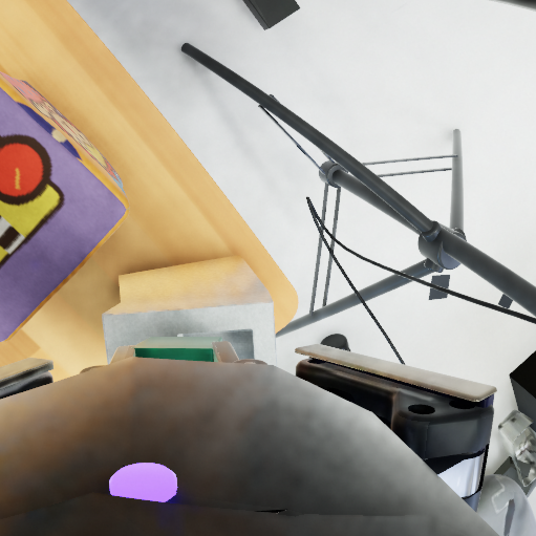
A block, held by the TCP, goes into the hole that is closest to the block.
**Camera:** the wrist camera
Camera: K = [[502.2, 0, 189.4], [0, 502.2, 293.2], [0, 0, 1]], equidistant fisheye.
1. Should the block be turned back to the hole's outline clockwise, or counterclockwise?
counterclockwise
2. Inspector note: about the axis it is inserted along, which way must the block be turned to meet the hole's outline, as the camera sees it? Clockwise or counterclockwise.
counterclockwise
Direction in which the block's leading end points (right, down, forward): [0.17, -0.07, 0.98]
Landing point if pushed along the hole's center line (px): (188, 368)
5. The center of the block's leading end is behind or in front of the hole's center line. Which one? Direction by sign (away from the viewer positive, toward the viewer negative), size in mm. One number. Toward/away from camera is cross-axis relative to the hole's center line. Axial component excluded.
4
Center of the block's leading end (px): (186, 371)
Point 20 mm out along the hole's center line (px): (215, 381)
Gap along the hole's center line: 5 mm
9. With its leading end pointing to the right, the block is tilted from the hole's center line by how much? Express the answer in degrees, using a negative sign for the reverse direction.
5
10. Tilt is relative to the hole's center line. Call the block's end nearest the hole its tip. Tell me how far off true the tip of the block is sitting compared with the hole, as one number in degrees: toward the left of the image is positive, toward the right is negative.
-5°
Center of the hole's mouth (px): (217, 367)
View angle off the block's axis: 16°
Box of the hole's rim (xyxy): [177, 328, 257, 404]
